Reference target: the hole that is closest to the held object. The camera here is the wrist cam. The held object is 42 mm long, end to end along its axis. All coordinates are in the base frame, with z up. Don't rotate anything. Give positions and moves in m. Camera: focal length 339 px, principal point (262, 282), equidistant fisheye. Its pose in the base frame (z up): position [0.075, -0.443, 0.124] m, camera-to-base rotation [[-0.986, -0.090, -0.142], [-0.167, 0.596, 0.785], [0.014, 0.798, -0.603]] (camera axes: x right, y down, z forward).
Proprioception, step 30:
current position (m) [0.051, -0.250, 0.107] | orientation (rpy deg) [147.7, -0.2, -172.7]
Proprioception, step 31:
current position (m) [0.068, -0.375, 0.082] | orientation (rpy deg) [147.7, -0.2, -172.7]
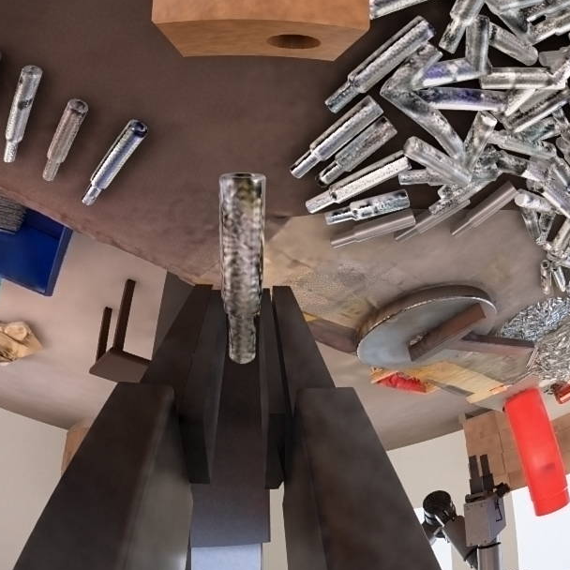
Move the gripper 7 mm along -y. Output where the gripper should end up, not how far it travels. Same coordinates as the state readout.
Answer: [0.068, -0.382, 0.082]
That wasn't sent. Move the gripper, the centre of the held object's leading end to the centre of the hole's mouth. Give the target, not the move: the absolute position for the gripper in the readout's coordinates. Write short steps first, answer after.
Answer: Now at [0.068, -0.375, 0.082]
Move by [-0.005, -0.025, -0.010]
x: 0.068 - 0.005 = 0.063
y: -0.375 - 0.025 = -0.400
z: 0.082 - 0.010 = 0.072
=> [0.063, -0.400, 0.072]
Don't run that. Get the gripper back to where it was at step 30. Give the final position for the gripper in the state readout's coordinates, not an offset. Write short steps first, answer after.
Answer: Now at [0.068, -0.375, 0.082]
Move by [-0.017, 0.125, 0.025]
x: 0.068 - 0.017 = 0.051
y: -0.375 + 0.125 = -0.250
z: 0.082 + 0.025 = 0.107
=> [0.051, -0.250, 0.107]
